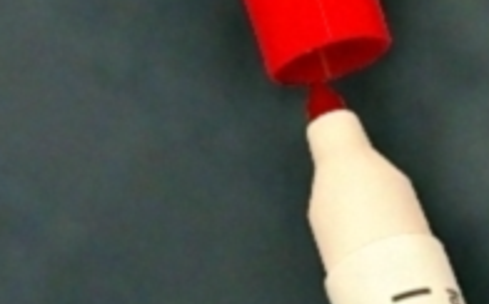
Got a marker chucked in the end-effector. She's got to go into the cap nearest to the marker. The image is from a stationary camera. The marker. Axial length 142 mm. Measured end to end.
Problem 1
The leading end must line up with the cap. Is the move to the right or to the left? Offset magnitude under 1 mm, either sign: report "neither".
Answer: right

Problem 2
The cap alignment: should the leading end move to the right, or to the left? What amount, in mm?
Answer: right, 2.6 mm

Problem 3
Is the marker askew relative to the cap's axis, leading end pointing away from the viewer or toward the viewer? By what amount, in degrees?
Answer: away, 14°

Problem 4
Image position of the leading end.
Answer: (316, 85)

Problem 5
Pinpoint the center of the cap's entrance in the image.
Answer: (331, 60)

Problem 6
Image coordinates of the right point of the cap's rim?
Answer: (383, 44)

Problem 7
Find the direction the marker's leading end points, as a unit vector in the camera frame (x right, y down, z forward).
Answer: [-0.33, -0.81, 0.48]

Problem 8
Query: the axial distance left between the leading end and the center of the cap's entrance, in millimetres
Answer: 2.5 mm

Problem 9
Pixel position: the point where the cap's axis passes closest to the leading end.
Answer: (337, 79)

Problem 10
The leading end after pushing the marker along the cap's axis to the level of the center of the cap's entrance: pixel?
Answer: (311, 66)
